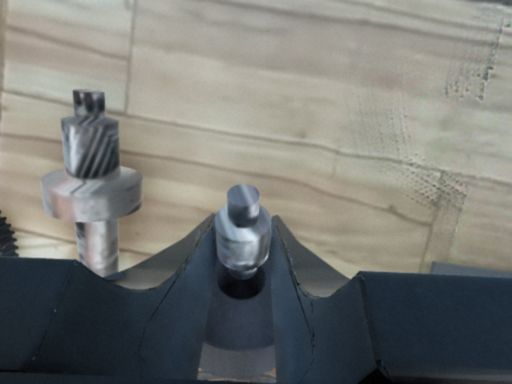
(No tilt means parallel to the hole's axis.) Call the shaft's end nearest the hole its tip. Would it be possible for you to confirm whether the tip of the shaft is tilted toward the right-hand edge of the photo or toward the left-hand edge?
It is tilted toward the right-hand edge.
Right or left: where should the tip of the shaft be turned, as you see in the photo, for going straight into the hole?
left
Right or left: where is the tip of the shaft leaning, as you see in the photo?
right
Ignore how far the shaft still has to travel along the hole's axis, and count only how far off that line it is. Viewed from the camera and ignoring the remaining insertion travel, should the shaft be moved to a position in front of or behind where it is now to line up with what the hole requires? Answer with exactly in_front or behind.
behind
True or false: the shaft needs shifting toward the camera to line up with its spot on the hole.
False
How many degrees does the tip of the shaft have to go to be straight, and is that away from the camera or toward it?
2°, away from the camera
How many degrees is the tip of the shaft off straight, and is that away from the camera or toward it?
2°, toward the camera
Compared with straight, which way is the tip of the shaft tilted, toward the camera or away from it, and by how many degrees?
Toward the camera, 2°
